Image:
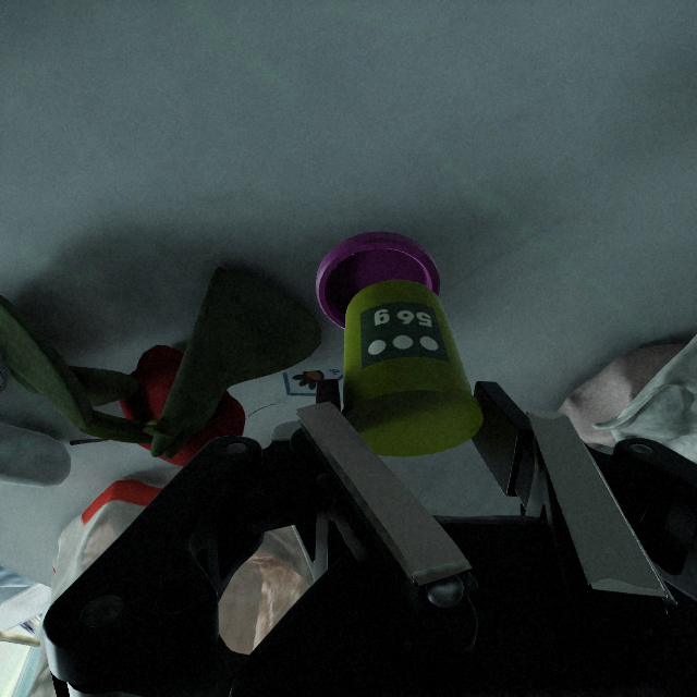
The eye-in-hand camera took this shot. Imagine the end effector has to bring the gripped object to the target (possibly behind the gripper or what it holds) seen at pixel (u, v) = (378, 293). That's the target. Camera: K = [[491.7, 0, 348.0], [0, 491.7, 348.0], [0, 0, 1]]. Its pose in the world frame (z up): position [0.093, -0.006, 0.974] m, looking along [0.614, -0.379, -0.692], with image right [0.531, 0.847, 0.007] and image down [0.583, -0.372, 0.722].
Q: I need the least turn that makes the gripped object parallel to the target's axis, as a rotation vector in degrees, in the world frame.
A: [-3, -7, 0]

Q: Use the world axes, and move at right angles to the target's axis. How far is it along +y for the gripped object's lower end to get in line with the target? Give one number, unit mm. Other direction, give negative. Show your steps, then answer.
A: Move right ≈ -5.3 mm, along [0.42, 0.91, 0.00]
Move farther from the camera ≈ 0.1 mm, along [0.91, -0.42, 0.00]
y: -5.3 × 0.91 + 0.1 × -0.42 = -4.9 mm
Answer: -4.9

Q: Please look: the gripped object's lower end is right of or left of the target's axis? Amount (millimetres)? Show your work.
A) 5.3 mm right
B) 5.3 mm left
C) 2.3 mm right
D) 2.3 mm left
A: Leading end at [393, 311], target at [378, 293]
Gap along the axis ≈ 12.3 mm
Pushed straight in, it lands at [391, 291]
Its miss has a component of 13.3 px right
Scale that way ≈ 2.49 px/mm
Offset = 13.3 / 2.49 = 5.3 mm
Answer: A

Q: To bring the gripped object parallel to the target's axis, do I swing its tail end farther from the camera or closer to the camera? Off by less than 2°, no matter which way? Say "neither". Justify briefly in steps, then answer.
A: If it were straight, the gripped object would be seen about 42° from end-on
It's seen about 50° from end-on
Its tail end leans 50 - 42 = 8° farther from the camera, so its leading end points closer to the camera
Answer: Closer

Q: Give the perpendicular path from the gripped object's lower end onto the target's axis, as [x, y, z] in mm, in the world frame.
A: [-2.1, -4.9, 0.0]

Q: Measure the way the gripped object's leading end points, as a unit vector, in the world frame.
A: [-0.12, 0.06, -0.99]

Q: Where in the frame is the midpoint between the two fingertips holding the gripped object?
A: [404, 402]

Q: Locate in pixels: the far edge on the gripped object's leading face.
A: [395, 340]

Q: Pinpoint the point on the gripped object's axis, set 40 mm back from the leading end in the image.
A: [402, 402]

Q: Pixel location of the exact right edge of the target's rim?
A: [431, 287]

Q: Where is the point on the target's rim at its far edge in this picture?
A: [382, 330]

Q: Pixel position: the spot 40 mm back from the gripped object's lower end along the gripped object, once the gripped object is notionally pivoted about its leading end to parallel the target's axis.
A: [402, 393]
